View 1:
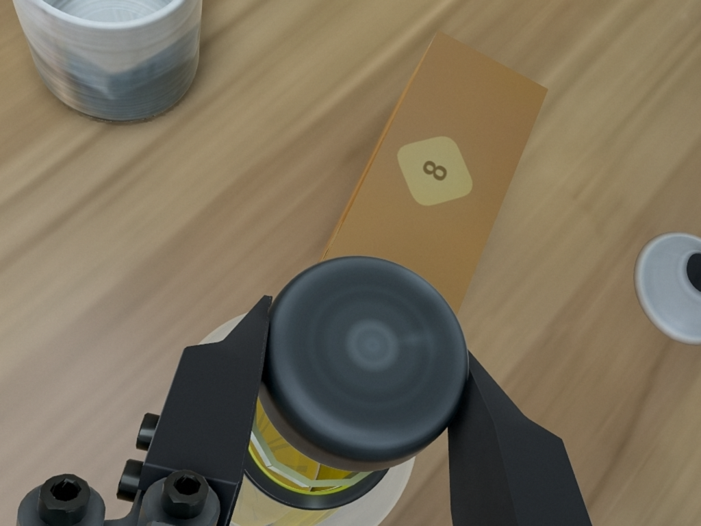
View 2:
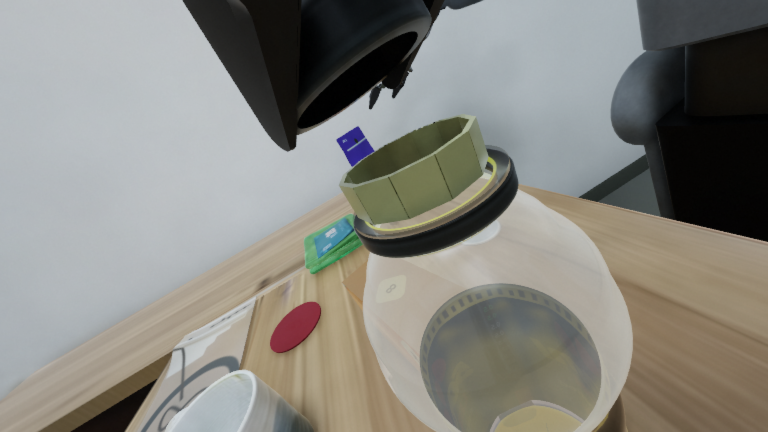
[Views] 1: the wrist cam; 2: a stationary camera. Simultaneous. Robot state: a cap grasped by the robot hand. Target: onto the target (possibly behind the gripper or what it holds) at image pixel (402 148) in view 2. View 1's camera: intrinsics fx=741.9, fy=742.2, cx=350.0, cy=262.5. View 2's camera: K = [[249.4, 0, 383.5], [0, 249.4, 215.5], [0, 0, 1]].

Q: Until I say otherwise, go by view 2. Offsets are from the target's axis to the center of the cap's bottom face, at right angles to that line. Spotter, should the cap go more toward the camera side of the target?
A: Yes
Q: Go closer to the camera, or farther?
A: Closer.
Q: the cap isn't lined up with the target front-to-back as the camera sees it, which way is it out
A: back, away from the camera
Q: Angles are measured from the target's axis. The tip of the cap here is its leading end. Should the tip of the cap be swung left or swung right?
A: It should be swung left.
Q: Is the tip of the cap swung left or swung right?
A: It's swung right.
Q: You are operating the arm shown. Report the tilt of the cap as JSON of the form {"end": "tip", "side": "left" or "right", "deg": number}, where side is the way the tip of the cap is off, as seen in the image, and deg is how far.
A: {"end": "tip", "side": "right", "deg": 8}
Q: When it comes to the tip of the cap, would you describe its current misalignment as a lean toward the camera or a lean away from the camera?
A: Toward
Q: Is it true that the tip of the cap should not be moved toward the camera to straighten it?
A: Yes
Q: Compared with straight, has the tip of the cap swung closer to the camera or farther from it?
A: closer
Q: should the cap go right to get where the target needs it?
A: yes
